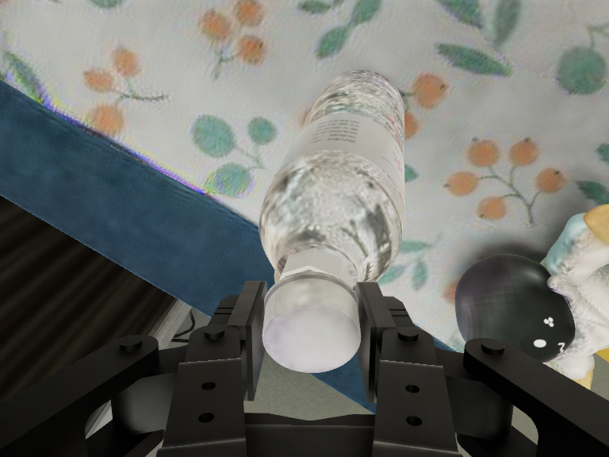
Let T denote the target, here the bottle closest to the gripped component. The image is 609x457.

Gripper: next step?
Swing the gripped component's back end 10 degrees left, pivoting on its leading end. Move the gripped component 1.6 mm to the near side. Then slide it straight on.
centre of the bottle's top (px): (311,298)
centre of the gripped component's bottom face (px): (311,309)
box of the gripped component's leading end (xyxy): [263, 271, 359, 343]
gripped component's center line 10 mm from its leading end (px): (311,331)
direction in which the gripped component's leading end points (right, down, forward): [0.02, -0.55, 0.84]
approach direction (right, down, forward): [0.18, -0.50, 0.85]
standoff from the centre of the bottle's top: 3.5 mm
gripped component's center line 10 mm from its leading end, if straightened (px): (305,330)
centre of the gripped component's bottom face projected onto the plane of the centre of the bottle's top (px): (313,302)
